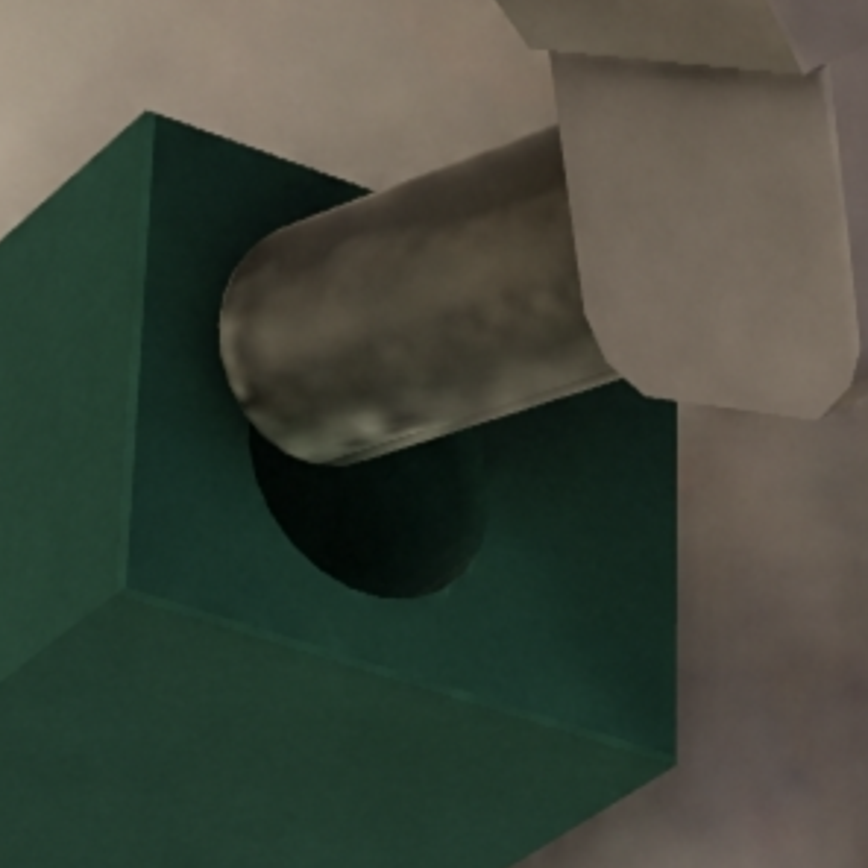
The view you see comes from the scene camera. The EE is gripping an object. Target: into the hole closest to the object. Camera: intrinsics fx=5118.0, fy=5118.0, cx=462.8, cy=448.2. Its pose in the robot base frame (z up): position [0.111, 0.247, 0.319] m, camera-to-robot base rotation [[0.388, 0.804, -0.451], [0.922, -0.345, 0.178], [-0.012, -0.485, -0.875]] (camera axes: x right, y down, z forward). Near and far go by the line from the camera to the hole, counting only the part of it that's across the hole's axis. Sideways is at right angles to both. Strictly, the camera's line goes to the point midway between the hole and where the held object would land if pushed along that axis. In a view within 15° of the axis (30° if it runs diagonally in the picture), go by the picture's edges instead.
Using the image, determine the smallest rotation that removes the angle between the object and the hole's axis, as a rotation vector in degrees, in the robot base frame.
[2, -11, 6]
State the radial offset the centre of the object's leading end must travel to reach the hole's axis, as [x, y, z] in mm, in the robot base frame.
[6.4, 2.6, -3.3]
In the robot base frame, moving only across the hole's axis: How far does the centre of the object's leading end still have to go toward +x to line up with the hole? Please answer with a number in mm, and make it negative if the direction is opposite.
6.4
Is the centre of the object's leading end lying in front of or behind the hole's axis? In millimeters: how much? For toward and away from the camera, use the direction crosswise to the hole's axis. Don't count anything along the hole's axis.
0.5 mm in front
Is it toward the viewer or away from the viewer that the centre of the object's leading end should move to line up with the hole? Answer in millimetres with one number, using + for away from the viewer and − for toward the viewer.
0.5
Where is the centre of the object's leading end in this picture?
[312, 348]
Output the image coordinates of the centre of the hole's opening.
[370, 465]
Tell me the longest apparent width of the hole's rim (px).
286
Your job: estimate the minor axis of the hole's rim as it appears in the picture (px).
215
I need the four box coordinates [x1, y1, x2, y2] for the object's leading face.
[213, 228, 408, 469]
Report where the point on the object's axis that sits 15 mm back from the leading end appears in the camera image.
[470, 292]
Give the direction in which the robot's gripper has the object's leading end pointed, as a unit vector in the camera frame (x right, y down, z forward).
[-0.62, 0.20, 0.76]
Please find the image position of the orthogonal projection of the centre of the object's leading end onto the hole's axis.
[395, 447]
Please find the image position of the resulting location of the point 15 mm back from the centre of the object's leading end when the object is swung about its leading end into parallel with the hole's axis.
[449, 240]
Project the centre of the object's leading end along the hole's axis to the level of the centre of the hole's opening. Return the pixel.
[287, 367]
